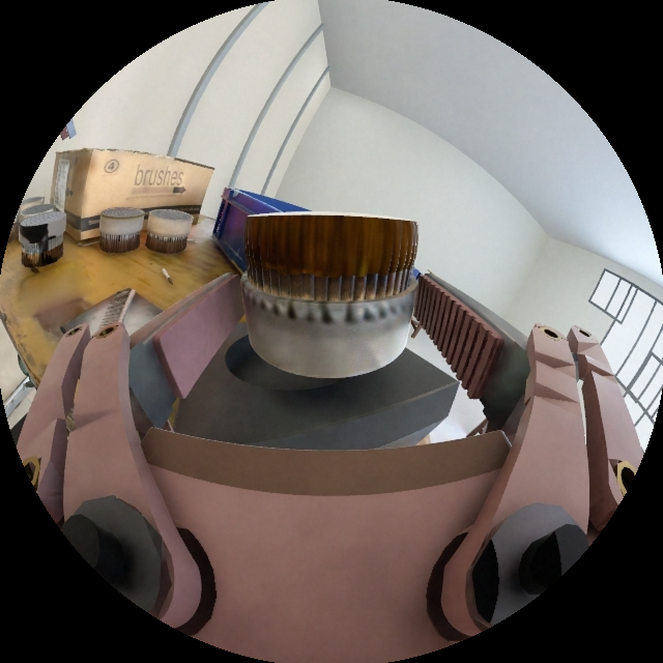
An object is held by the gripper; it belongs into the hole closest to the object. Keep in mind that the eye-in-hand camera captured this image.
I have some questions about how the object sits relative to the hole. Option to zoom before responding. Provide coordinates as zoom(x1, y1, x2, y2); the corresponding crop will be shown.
zoom(190, 150, 590, 550)
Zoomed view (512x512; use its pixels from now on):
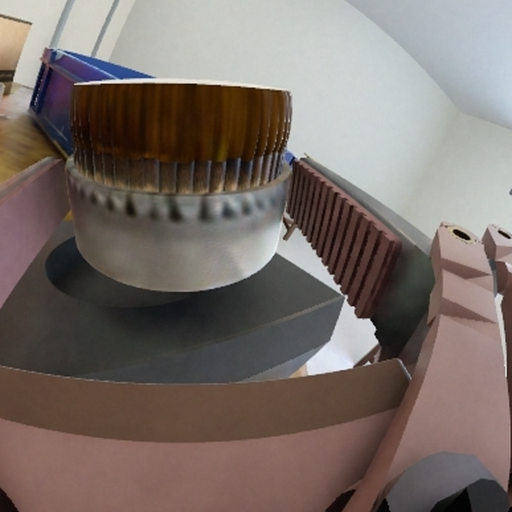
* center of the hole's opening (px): (134, 255)
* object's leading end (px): (176, 225)
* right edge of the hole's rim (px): (223, 254)
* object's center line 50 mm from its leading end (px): (180, 98)
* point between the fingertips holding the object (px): (178, 172)
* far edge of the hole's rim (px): (138, 225)
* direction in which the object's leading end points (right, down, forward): [-0.03, 0.86, 0.51]
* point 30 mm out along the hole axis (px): (133, 192)
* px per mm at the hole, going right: 2.1
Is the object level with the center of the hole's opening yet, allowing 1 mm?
no
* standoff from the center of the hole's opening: 20 mm
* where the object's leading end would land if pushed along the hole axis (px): (175, 268)
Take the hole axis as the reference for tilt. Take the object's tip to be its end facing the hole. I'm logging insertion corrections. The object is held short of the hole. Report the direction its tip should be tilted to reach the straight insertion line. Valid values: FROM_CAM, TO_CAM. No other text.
TO_CAM
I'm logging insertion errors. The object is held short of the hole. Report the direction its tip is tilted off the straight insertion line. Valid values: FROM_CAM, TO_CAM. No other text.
FROM_CAM
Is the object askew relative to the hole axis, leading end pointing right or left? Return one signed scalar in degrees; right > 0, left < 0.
1
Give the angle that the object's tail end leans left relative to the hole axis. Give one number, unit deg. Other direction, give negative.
1
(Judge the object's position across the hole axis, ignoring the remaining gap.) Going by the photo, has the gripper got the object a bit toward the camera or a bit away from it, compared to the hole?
A bit toward the camera, 13 mm.
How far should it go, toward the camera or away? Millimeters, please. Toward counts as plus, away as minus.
-13 mm
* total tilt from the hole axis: 10 degrees
